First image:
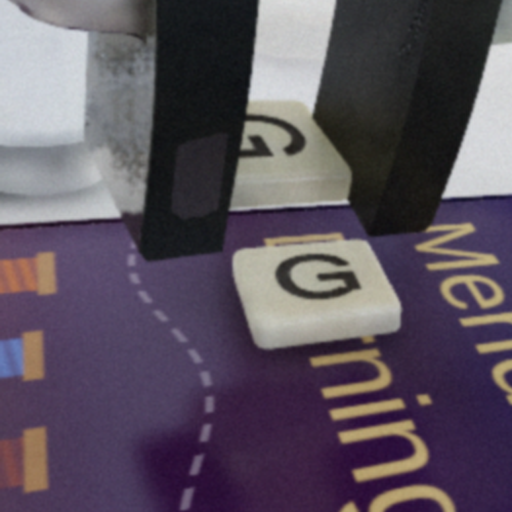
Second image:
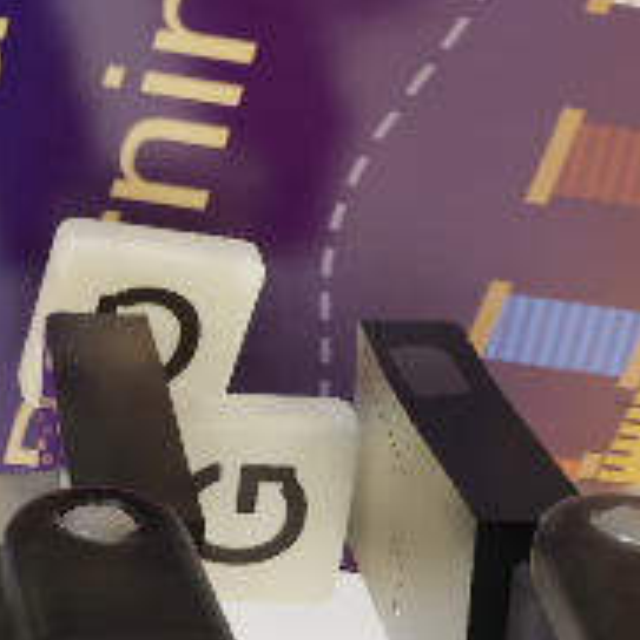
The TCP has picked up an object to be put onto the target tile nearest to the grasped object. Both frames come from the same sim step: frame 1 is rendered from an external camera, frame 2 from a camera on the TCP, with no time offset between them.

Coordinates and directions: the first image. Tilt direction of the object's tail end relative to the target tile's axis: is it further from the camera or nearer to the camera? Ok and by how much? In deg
5° nearer
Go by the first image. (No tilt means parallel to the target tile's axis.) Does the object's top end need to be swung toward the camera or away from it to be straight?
The top end needs to be swung away from the camera.
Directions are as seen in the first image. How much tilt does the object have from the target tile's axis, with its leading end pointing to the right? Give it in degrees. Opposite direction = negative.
-6
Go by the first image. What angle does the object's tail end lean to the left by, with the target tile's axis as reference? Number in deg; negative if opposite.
-6
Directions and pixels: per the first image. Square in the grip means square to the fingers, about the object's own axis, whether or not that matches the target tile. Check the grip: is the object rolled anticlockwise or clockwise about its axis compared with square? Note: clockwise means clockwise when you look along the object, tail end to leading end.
Clockwise
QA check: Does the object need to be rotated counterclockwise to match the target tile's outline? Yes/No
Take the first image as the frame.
No
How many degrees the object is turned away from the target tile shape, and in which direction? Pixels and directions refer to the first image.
8° counterclockwise
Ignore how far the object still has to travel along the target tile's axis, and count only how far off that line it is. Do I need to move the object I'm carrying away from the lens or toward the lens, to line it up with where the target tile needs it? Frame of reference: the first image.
I need to move it toward the lens.
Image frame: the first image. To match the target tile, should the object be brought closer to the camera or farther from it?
Closer
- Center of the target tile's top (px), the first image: (316, 276)
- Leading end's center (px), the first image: (254, 164)
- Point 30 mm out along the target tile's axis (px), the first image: (316, 67)
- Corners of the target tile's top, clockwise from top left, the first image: (229, 246), (367, 235), (405, 306), (254, 324)
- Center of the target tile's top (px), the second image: (143, 339)
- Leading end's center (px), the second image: (232, 487)
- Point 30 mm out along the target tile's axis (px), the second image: (202, 551)
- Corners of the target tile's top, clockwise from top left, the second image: (65, 237), (272, 265), (215, 433), (18, 410)
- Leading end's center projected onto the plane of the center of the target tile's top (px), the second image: (200, 386)
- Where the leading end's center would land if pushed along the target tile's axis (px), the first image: (258, 264)
